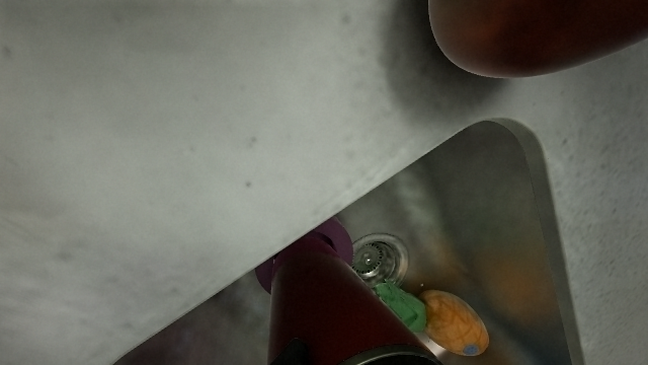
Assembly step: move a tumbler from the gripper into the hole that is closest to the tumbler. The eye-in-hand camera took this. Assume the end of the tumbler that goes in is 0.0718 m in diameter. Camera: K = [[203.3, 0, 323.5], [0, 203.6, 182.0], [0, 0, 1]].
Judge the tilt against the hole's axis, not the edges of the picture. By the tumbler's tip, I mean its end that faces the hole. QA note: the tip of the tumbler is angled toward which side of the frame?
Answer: Left

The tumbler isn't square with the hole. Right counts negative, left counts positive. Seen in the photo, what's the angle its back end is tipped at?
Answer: -4°

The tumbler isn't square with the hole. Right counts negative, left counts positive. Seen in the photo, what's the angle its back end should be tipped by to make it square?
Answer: 4°

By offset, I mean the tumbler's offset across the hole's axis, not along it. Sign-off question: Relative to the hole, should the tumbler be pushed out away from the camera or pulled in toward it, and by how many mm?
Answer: Out away from the camera, 3.3 mm

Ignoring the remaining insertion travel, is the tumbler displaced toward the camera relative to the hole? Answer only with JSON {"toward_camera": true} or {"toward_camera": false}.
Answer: {"toward_camera": true}

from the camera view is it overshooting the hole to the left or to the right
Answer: to the left

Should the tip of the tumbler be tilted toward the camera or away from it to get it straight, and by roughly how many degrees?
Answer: Toward the camera, 5°
